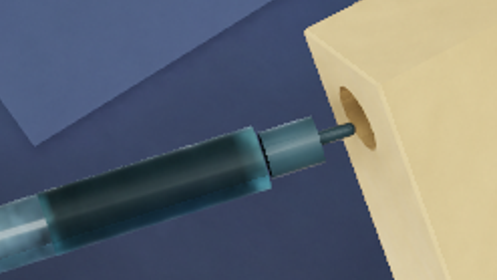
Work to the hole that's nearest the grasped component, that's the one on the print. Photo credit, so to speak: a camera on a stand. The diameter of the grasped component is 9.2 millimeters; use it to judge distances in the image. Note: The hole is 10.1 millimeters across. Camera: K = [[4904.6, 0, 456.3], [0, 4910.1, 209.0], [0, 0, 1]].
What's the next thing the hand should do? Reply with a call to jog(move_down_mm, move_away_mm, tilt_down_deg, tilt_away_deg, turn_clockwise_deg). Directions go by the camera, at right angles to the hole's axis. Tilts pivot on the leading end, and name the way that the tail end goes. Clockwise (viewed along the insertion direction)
jog(-1.0, -1.7, 10, -9, 0)

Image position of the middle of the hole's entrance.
[357, 118]

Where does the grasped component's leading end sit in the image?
[355, 127]

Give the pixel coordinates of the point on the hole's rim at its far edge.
[349, 122]

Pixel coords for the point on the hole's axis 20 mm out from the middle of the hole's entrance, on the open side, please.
[234, 183]

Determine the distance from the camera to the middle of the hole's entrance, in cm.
68.7 cm

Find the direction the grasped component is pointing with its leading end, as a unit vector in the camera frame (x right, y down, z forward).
[0.95, -0.30, 0.10]

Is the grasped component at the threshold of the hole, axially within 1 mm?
yes

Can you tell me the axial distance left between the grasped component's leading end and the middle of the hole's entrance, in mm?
0.4 mm

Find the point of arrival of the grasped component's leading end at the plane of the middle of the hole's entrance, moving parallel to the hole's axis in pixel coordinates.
[358, 125]

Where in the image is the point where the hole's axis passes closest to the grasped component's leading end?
[355, 119]
